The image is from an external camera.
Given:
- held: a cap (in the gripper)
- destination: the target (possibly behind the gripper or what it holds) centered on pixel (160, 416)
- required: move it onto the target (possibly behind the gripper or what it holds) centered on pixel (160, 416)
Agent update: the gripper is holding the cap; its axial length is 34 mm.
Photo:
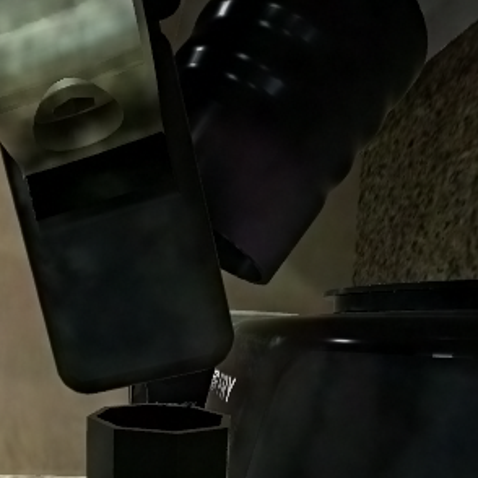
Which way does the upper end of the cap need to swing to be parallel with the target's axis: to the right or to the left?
left
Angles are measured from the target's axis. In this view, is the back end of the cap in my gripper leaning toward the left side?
No
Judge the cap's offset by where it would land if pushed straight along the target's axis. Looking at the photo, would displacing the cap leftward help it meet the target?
Yes
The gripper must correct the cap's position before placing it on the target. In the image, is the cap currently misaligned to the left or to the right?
To the right
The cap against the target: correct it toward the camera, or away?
away
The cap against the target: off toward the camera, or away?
toward the camera
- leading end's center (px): (184, 231)
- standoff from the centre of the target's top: 30.9 mm
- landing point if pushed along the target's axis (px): (177, 422)
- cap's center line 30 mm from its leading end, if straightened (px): (190, 23)
